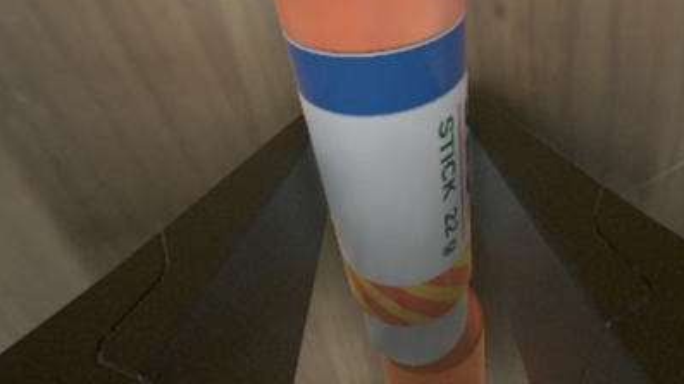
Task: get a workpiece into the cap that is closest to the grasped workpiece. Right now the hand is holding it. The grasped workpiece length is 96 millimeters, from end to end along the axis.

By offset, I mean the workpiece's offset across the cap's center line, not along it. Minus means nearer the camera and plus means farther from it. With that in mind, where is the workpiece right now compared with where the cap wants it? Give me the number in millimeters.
-1.8 mm
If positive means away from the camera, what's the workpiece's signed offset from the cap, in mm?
-1.8 mm
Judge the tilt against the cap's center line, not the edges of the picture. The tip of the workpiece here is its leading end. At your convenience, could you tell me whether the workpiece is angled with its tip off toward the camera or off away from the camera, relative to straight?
Away
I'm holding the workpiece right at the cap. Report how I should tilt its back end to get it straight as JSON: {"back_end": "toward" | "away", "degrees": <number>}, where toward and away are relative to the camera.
{"back_end": "away", "degrees": 5}
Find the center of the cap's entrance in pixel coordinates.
(429, 317)
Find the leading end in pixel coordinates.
(416, 310)
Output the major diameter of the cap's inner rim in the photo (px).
102
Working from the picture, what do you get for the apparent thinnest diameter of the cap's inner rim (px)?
96
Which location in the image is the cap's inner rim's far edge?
(423, 274)
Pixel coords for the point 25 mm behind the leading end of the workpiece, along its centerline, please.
(407, 243)
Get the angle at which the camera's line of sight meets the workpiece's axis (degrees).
30
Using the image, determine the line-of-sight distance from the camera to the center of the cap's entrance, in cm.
12.6 cm
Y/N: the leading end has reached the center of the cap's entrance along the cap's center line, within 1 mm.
No
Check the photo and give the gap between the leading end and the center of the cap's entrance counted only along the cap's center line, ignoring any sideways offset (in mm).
5.9
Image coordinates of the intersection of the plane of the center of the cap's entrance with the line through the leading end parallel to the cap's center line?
(418, 325)
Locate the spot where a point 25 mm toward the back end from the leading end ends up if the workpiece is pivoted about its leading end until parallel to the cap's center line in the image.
(406, 235)
